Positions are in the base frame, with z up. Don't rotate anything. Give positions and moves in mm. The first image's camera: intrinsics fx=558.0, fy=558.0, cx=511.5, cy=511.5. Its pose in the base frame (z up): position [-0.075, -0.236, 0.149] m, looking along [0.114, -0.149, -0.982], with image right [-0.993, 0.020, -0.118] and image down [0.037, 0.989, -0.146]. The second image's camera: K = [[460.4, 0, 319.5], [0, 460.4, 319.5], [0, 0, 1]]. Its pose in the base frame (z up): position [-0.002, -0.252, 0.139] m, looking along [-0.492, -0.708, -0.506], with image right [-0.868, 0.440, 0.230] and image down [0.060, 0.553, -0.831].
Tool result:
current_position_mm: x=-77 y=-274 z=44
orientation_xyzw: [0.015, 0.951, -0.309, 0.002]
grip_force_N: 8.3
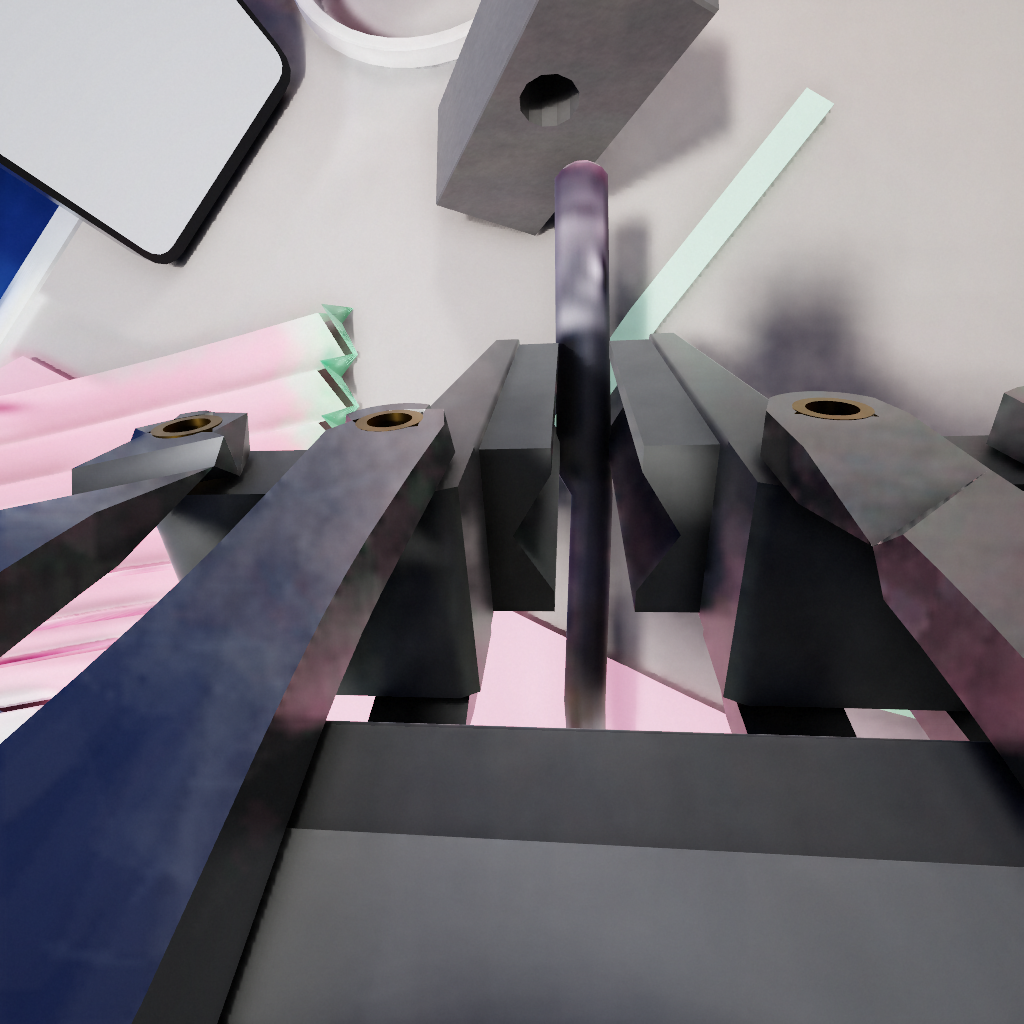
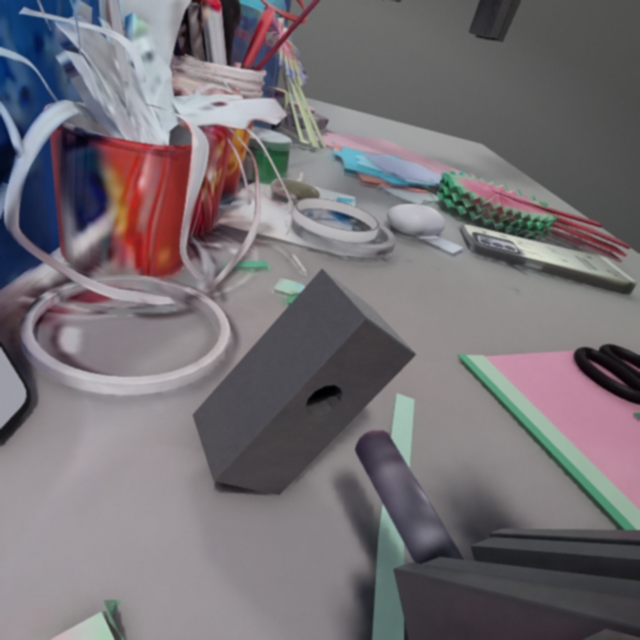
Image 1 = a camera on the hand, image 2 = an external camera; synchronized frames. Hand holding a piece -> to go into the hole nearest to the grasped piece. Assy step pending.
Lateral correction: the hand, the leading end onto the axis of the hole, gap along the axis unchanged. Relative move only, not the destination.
x=6 y=0 z=0
